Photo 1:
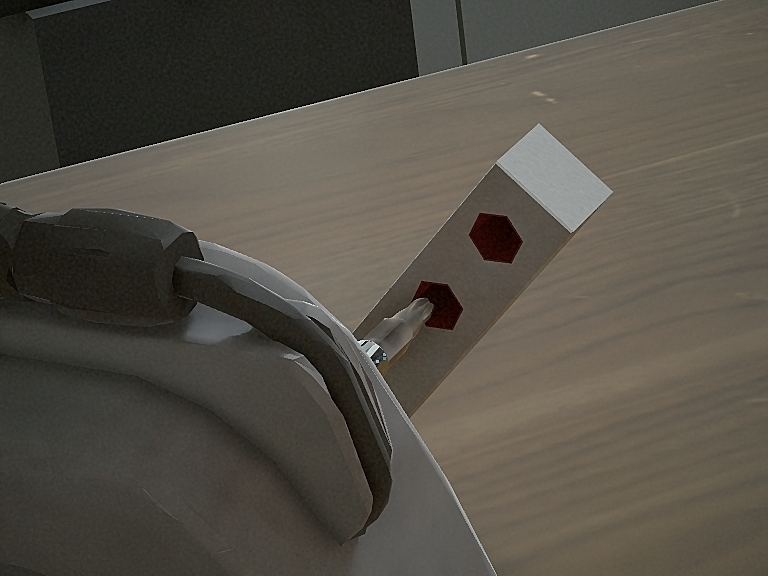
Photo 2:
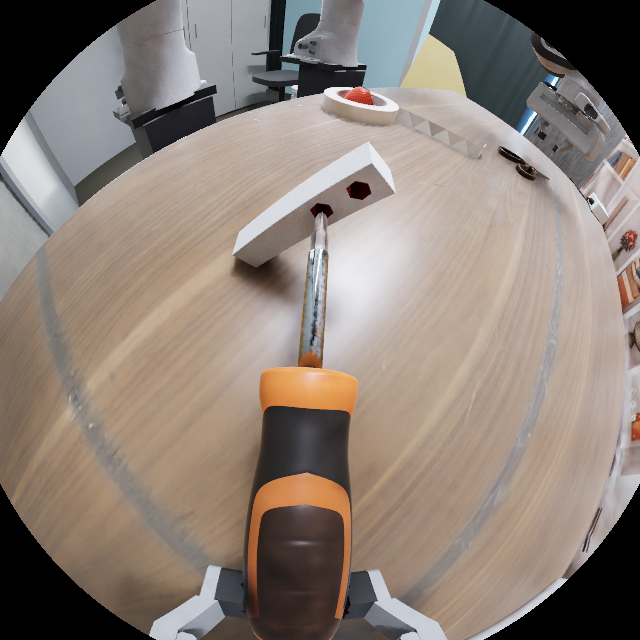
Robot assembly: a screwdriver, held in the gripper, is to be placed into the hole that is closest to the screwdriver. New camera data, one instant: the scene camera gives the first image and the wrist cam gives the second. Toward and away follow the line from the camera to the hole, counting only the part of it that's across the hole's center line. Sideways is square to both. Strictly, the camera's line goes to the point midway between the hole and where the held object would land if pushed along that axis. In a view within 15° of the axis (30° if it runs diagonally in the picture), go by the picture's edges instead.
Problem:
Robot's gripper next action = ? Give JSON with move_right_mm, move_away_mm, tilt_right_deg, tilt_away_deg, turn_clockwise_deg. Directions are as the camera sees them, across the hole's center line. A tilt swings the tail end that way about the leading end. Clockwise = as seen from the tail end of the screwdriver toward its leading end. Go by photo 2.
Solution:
{"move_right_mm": -0.2, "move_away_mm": 2.1, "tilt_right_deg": 0, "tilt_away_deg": 0, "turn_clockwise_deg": 0}
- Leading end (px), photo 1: (427, 303)
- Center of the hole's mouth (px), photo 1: (437, 305)
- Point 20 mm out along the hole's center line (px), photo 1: (390, 350)
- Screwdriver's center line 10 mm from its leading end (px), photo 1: (404, 326)
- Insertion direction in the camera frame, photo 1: [0.46, -0.42, 0.78]
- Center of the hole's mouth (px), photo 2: (321, 211)
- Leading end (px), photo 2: (321, 213)
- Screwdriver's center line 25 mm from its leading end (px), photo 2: (318, 255)
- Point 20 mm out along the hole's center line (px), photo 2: (319, 242)
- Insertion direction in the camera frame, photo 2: [0.06, -0.93, 0.37]
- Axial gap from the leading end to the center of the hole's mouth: 4 mm
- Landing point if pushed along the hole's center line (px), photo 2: (322, 208)
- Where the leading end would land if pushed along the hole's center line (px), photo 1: (436, 295)
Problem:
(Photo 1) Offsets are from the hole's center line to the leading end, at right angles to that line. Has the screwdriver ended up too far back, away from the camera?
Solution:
No
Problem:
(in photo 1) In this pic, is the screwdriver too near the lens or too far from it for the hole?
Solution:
Too near
